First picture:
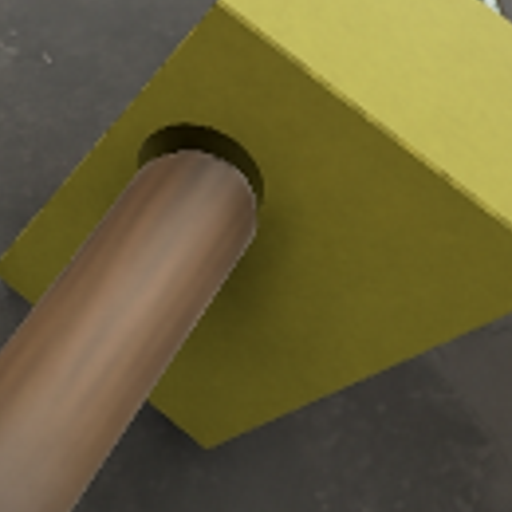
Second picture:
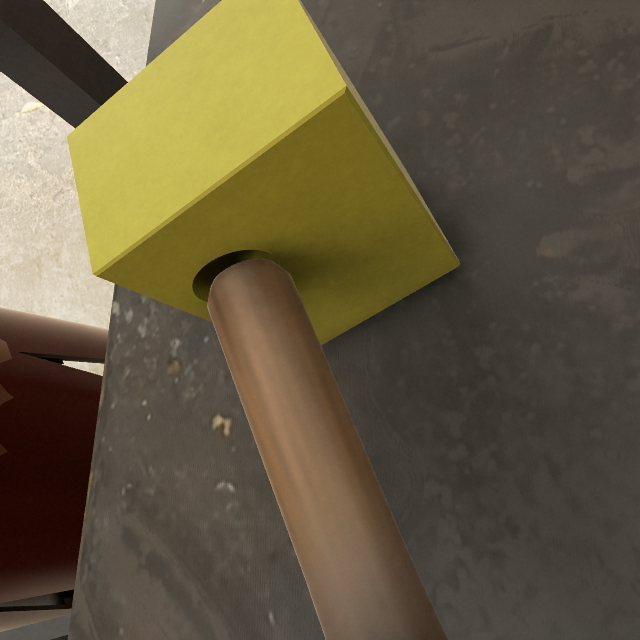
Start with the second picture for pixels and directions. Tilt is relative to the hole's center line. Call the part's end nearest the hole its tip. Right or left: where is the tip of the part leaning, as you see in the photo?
left
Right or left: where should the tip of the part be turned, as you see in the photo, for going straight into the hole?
right
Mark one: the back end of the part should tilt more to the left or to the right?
left
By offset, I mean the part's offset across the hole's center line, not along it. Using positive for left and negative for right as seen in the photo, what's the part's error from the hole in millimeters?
-1.7 mm
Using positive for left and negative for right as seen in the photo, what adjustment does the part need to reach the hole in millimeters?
+1.7 mm
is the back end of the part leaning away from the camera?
yes
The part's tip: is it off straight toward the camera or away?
Toward, by 4°.
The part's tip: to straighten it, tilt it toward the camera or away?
Away, by 4°.
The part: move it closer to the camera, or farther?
Farther
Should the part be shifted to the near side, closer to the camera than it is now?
No
